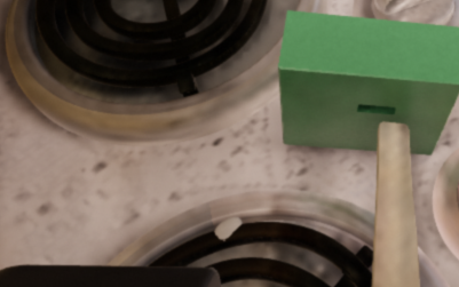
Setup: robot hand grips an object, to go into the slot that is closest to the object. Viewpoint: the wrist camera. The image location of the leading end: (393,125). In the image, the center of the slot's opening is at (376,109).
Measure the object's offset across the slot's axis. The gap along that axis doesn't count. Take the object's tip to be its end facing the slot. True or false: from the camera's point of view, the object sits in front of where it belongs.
False

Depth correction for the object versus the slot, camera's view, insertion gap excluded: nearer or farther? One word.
nearer

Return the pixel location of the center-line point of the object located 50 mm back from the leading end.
(391,272)

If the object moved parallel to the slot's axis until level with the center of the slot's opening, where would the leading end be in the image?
(393,119)

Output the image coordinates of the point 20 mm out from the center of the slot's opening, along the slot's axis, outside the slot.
(374,165)

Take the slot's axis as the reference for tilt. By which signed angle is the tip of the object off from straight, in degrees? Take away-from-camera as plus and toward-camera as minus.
+8°

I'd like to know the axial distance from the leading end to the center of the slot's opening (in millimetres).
2.2 mm

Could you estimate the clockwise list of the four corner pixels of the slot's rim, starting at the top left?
(358,104), (396,107), (394,114), (356,111)

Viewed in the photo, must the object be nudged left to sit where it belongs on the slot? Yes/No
Yes

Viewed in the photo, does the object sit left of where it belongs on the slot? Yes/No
No

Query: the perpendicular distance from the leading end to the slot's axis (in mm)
8.9 mm
